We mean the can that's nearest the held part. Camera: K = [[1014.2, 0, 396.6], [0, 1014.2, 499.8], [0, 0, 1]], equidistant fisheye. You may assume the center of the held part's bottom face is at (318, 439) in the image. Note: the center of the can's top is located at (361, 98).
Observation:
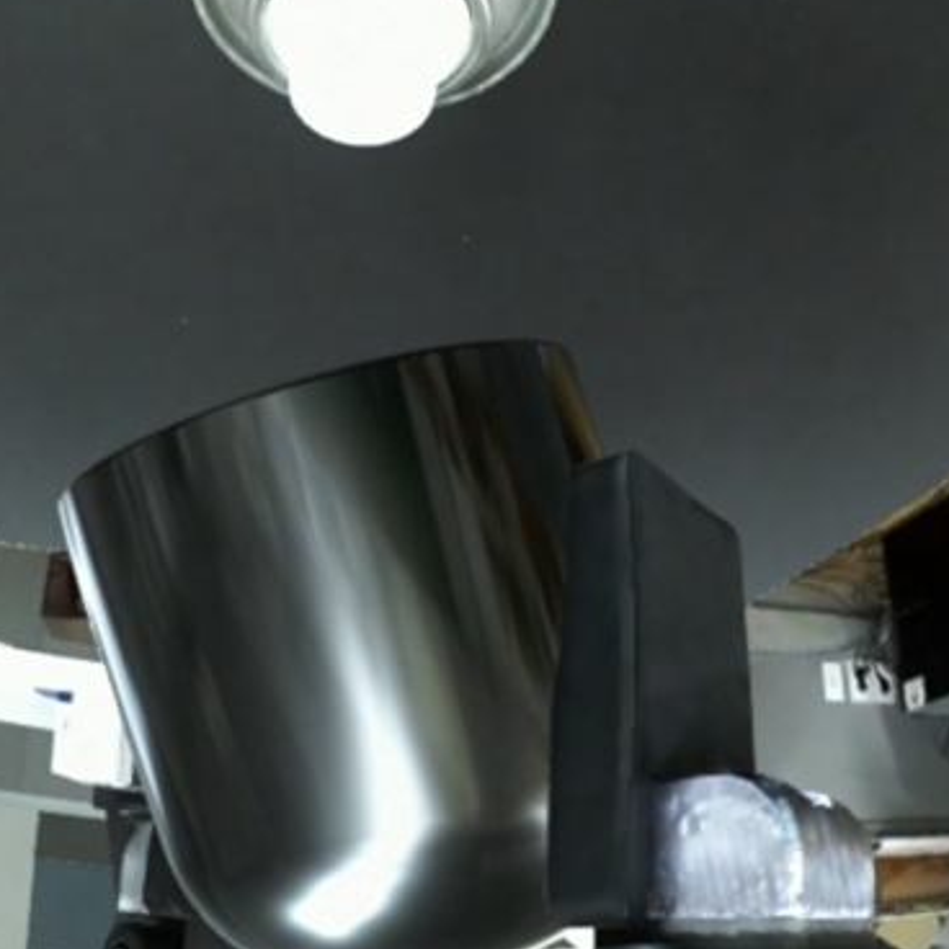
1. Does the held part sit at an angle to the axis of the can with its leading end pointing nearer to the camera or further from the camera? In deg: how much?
Nearer, 16°
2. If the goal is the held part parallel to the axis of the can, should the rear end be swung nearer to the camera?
Yes
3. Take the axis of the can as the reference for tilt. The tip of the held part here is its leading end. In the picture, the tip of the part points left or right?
left
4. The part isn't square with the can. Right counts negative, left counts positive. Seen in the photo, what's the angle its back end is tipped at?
-21°
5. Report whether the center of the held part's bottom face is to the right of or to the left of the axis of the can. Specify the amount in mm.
Left, 1.2 mm
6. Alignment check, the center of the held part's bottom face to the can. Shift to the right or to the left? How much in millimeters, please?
Right, 1.2 mm
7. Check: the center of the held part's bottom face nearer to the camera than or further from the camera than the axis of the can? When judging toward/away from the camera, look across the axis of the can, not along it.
Further
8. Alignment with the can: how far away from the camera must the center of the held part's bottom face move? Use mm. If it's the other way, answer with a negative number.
-3.4
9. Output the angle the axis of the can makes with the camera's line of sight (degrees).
43°
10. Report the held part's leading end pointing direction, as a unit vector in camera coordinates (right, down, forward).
[-0.29, -0.95, 0.10]
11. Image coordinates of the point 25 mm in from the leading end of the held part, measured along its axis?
(391, 681)
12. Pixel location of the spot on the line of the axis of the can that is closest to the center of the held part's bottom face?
(332, 423)
